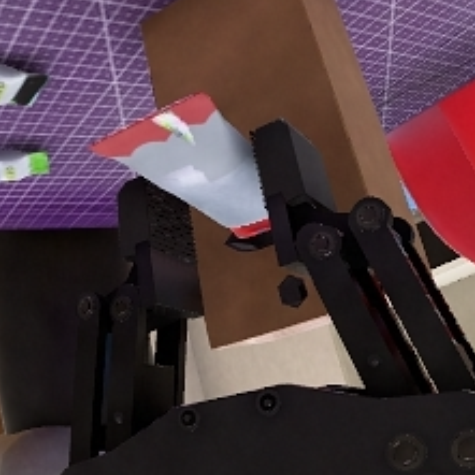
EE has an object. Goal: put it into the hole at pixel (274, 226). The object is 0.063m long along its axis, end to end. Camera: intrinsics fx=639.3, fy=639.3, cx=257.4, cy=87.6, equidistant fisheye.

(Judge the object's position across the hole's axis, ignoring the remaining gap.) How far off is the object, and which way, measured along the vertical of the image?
1 mm toward the top

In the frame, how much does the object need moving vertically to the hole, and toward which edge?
1 mm, toward the bottom edge

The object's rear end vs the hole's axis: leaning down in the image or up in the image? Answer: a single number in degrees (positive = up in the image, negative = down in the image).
13

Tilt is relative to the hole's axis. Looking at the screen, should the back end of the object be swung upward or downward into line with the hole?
downward

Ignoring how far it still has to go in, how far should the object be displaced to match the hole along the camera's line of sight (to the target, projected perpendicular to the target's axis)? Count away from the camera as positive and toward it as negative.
+8 mm

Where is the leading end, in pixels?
(285, 222)

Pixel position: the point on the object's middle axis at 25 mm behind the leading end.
(238, 189)

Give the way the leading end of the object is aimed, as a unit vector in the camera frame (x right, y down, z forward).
[0.47, 0.47, 0.75]

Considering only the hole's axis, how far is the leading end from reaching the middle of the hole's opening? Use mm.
8 mm

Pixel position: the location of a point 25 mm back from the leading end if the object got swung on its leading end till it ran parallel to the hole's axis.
(233, 214)

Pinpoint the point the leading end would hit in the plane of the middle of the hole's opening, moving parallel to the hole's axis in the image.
(298, 224)

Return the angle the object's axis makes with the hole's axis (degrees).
13
